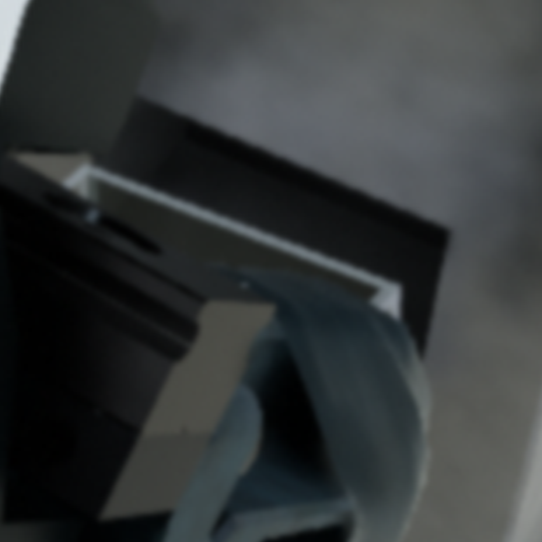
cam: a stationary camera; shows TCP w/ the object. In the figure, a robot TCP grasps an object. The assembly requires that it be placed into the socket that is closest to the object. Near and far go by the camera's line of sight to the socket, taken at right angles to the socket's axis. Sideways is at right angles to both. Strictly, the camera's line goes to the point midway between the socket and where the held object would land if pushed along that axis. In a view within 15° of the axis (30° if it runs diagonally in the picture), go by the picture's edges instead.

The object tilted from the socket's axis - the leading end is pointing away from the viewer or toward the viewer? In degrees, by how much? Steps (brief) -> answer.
If it were straight, the object would be seen about 46° from end-on
It's seen about 50° from end-on
Its tail end leans 50 - 46 = 4° away from the viewer, so its leading end points toward the viewer
=> 4 degrees toward

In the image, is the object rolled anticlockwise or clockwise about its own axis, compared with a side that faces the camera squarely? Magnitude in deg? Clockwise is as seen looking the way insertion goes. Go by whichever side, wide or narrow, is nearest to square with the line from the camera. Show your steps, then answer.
Across its leading end, its midline runs from [90, 239] to [398, 361]
Square to the camera, that would run from [111, 167] to [368, 428]
So it's rolled about 35° anticlockwise
=> 35 degrees anticlockwise

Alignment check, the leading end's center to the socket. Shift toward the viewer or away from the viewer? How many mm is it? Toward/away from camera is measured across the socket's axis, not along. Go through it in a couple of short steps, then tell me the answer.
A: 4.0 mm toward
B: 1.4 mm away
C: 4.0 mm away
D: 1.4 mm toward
Leading end at [241, 299], socket at [260, 236]
Gap along the axis ≈ 2.7 mm
Pushed straight in, it lands at [257, 280]
Its miss has a component of 35.6 px away from the viewer
Scale that way ≈ 8.89 px/mm
Offset = 35.6 / 8.89 = 4.0 mm
=> A

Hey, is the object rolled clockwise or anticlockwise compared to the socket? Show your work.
Across its leading end, its midline runs from [90, 239] to [398, 361]
Matched to the socket, that would run from [90, 221] to [396, 379]
So it's rolled about 7° anticlockwise
=> anticlockwise

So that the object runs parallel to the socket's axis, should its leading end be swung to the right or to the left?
left
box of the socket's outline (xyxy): [85, 79, 450, 388]
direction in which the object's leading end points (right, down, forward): [0.47, -0.58, 0.66]
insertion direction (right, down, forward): [0.39, -0.60, 0.70]
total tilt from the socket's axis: 5 degrees
